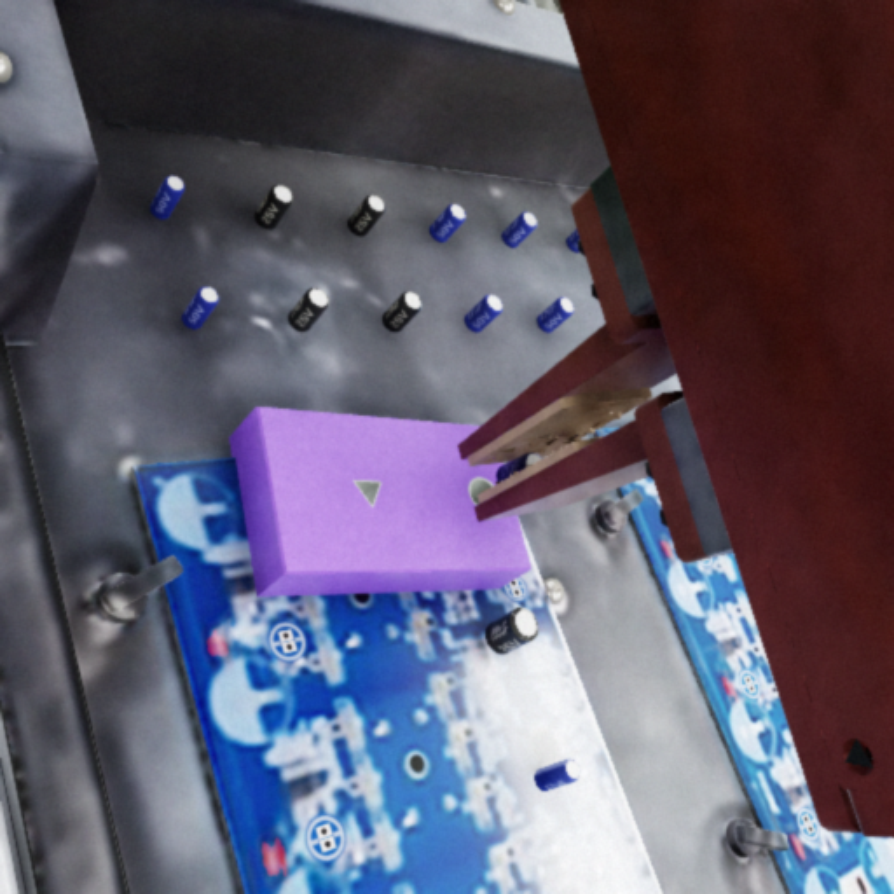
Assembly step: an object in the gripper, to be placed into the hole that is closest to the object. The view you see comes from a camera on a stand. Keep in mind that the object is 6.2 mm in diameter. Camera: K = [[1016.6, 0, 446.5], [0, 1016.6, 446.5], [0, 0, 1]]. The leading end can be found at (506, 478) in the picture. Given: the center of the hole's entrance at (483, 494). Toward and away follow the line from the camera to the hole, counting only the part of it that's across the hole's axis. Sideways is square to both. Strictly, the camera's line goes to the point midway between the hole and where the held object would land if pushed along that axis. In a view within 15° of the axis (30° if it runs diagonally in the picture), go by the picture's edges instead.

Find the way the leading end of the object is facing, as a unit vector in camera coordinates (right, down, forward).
[-0.53, 0.31, 0.79]
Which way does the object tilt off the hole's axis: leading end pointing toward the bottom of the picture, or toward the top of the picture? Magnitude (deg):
up, 6°
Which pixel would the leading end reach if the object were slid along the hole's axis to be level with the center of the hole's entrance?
(484, 494)
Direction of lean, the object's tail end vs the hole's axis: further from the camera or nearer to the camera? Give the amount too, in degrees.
nearer, 6°
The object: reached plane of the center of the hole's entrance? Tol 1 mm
no
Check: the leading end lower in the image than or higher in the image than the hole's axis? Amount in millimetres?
lower, 0.1 mm
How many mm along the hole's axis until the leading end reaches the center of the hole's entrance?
8.7 mm
